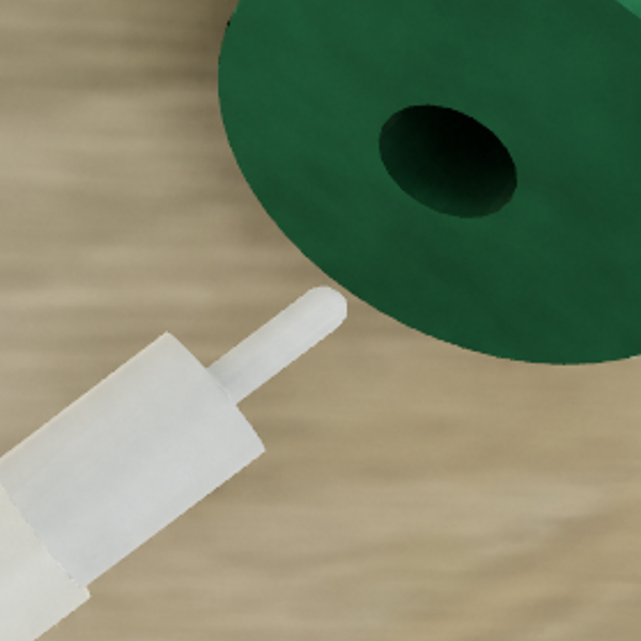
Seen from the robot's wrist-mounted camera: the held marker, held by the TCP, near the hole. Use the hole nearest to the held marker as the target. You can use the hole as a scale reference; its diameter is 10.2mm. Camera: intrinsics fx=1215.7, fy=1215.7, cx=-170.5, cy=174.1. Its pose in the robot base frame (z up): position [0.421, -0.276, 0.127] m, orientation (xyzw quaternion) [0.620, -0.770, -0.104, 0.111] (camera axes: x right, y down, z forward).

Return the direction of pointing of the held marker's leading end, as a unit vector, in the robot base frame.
[0.42, -0.90, -0.12]

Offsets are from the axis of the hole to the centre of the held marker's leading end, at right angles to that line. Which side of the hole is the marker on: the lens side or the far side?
the lens side

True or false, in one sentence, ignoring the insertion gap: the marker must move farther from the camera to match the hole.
True, it must move farther from the camera.

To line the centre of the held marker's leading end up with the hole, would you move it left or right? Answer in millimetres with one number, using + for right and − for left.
-0.5

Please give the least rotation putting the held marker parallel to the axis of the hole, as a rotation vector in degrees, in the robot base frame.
[24, 12, -6]

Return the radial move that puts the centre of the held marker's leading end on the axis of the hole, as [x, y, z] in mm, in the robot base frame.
[-2.7, 1.1, -2.8]

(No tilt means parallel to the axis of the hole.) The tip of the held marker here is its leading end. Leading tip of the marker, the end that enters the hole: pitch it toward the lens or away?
Away

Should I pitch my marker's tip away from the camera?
Yes.

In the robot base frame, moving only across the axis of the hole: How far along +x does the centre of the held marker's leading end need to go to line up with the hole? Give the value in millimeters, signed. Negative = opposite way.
-2.7

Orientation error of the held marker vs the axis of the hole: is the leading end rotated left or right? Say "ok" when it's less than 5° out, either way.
right

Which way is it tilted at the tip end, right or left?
right
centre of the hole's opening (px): [445, 162]
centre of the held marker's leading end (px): [341, 294]
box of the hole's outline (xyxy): [379, 104, 516, 217]
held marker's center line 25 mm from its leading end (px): [37, 525]
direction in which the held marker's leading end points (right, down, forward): [0.79, -0.61, -0.04]
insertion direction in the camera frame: [0.70, -0.57, 0.43]
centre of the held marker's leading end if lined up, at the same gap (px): [310, 317]
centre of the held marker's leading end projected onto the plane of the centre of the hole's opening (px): [478, 134]
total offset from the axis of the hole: 4.1 mm
